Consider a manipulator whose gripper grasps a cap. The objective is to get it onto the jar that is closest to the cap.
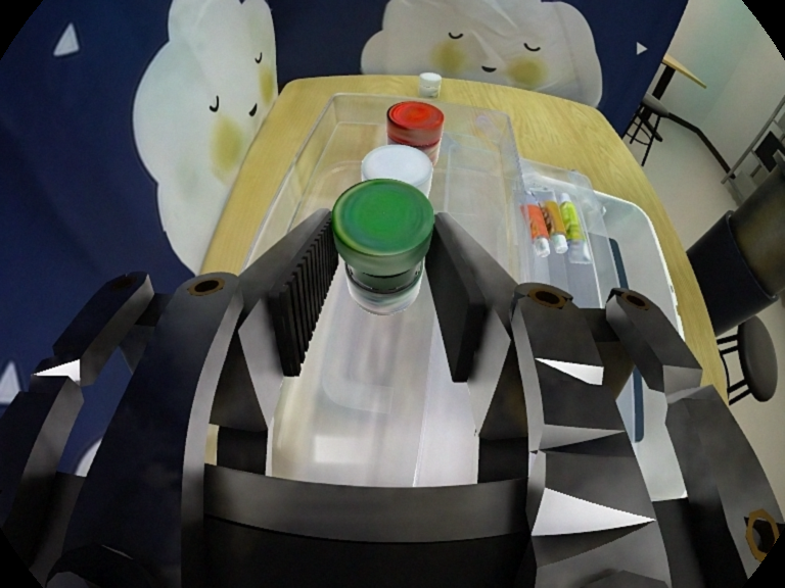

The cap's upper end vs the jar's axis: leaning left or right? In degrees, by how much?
1° right
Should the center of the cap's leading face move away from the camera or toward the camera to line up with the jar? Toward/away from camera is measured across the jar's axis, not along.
Away
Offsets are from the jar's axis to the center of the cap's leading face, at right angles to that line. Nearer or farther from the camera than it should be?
nearer
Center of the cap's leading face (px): [382, 234]
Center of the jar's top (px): [384, 246]
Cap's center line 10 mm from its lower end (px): [382, 215]
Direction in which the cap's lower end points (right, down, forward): [-0.03, 0.44, 0.90]
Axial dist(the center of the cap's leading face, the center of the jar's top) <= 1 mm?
No
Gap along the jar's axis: 11.1 mm
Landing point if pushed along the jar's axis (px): [382, 252]
